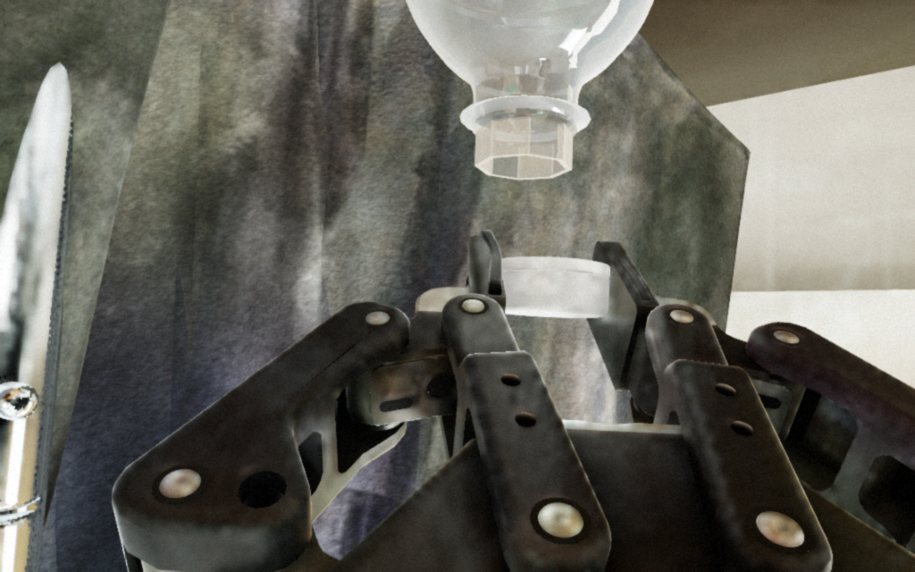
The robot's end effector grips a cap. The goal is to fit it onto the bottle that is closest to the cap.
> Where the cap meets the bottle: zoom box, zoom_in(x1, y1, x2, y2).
zoom_in(430, 90, 690, 350)
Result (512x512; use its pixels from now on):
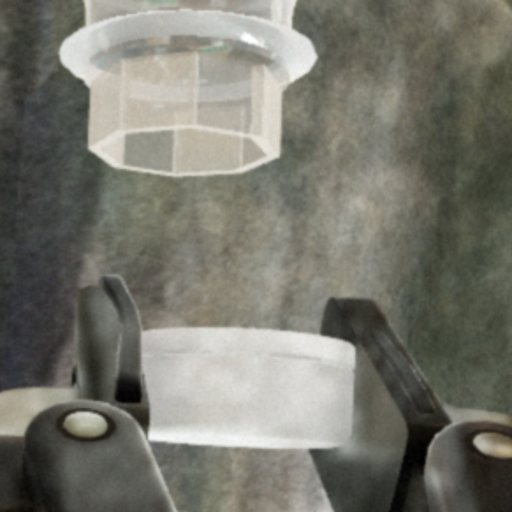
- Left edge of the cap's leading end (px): [122, 338]
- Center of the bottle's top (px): [184, 152]

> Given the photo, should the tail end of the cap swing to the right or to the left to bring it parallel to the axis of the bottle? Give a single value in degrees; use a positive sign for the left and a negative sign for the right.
-1

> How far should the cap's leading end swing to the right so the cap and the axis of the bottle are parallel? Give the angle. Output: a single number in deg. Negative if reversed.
-1
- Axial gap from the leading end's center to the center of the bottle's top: 22.6 mm

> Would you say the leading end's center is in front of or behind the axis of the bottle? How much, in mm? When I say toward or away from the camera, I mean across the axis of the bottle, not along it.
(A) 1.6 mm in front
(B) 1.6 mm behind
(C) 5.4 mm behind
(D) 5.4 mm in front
C

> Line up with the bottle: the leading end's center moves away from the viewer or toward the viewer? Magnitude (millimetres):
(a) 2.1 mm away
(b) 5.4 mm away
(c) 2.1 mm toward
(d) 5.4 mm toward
d
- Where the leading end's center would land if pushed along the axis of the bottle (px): [243, 165]

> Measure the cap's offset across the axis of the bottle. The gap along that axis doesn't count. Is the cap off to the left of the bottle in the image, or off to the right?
It's off to the right.

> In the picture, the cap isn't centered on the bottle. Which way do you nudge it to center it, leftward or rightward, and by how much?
Leftward, 7.3 mm
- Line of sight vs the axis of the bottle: 74°
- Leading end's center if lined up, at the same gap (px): [177, 335]
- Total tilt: 1°
